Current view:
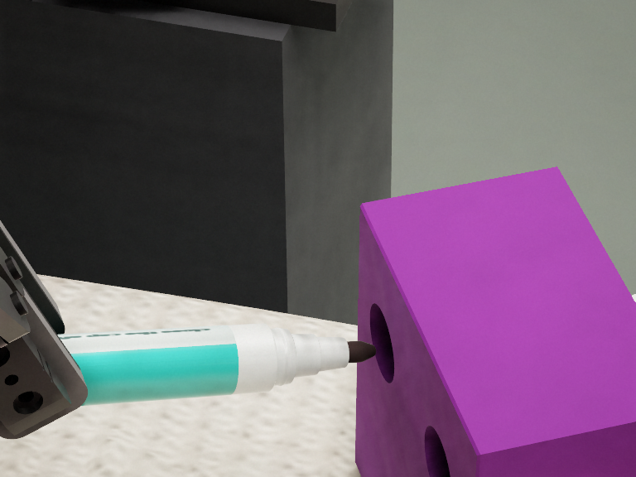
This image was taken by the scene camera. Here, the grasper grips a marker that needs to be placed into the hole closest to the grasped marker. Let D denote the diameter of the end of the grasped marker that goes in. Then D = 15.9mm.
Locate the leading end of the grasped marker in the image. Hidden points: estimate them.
x=375, y=350

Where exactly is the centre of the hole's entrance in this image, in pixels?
x=381, y=343

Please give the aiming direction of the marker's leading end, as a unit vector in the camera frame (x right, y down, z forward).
[0.94, -0.04, 0.34]

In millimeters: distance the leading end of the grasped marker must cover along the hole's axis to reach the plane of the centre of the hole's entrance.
1.7 mm

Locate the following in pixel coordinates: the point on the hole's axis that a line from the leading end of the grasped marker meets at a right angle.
x=375, y=344

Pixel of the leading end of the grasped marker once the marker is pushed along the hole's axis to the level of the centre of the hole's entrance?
x=381, y=349

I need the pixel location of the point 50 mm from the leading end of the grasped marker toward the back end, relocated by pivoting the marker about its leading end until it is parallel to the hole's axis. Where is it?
x=166, y=392

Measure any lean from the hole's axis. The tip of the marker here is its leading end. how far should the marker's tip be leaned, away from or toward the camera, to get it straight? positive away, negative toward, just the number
-8°

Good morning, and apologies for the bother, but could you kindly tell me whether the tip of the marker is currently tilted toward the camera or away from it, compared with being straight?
Away

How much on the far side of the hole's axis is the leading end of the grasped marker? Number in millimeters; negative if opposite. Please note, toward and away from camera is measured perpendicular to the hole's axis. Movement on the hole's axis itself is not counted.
+1.1

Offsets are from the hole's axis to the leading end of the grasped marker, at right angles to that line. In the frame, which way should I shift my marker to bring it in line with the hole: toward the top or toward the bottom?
top

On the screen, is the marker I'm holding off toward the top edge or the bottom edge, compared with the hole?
bottom

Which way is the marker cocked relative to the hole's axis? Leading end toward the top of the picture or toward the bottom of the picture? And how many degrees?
Down, 7 degrees

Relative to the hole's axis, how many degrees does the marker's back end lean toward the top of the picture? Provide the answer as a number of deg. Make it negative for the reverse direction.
+7
